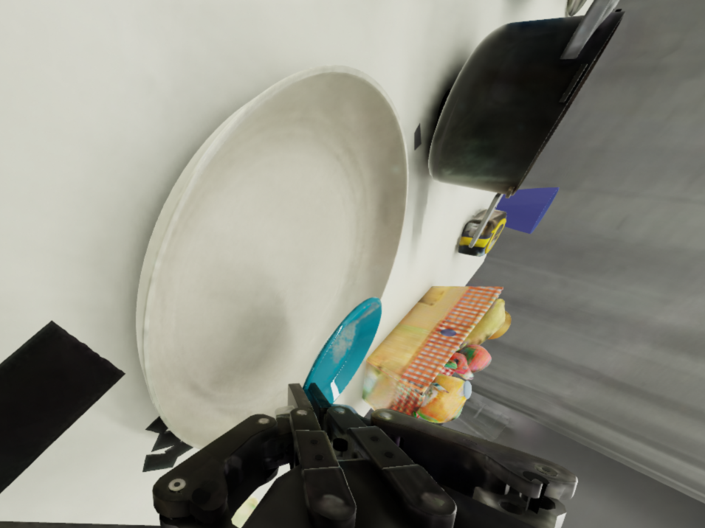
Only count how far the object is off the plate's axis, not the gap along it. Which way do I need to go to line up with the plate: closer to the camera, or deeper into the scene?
Closer to the camera.
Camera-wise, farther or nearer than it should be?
Farther
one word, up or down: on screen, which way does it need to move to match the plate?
up
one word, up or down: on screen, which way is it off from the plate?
down
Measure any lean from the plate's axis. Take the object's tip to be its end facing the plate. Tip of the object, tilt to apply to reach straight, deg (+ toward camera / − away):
-5°
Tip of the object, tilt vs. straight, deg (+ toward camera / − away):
5°
